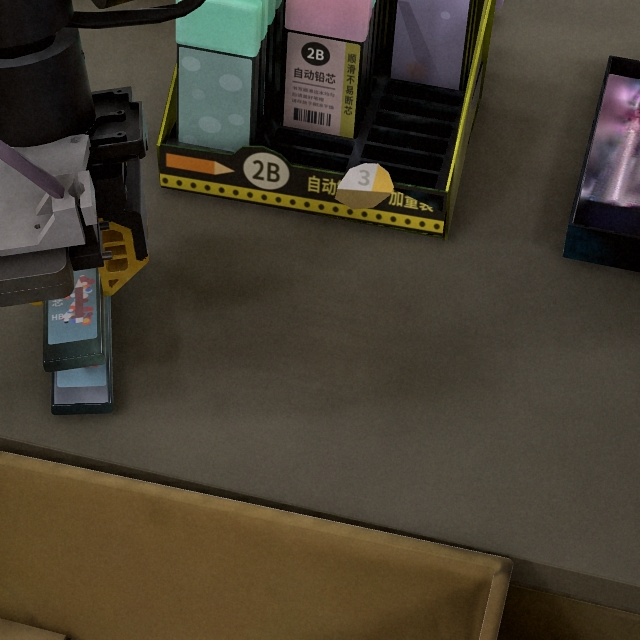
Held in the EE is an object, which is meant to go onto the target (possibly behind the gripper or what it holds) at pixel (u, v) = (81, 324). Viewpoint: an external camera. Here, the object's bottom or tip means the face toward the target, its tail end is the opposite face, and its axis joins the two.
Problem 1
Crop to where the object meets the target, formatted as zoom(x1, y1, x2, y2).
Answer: zoom(0, 150, 290, 440)
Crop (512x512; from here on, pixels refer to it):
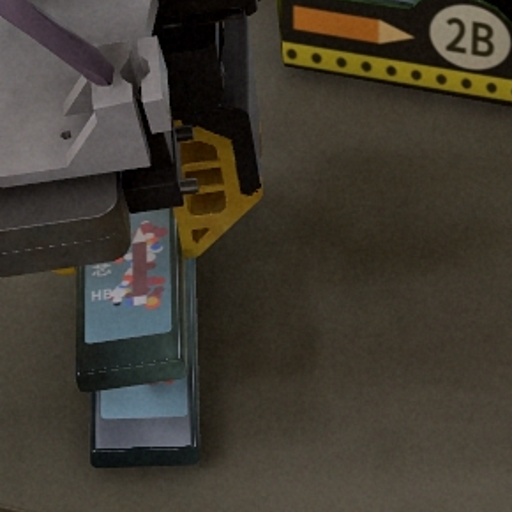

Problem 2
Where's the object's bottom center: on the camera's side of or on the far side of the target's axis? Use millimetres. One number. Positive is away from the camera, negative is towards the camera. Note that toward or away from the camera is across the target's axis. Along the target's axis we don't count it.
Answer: 3

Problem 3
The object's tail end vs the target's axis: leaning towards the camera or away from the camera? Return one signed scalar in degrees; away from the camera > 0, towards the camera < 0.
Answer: 5

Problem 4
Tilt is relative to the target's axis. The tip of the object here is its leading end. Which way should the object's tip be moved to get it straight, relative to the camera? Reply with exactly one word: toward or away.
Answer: away

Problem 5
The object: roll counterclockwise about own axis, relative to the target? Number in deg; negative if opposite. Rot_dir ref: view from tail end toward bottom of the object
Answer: 0

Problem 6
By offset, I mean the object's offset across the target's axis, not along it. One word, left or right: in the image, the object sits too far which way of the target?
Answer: left

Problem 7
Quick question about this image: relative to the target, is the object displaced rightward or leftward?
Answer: It's displaced leftward.

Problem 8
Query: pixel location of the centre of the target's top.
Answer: [143, 308]

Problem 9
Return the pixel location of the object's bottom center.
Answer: [132, 260]

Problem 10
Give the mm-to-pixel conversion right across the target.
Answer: 3.5

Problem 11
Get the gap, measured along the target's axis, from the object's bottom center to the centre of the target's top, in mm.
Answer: 16 mm

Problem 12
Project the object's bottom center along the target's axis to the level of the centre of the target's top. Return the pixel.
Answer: [134, 301]

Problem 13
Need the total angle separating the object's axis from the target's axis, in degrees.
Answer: 9 degrees

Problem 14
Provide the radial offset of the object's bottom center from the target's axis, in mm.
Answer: 4 mm
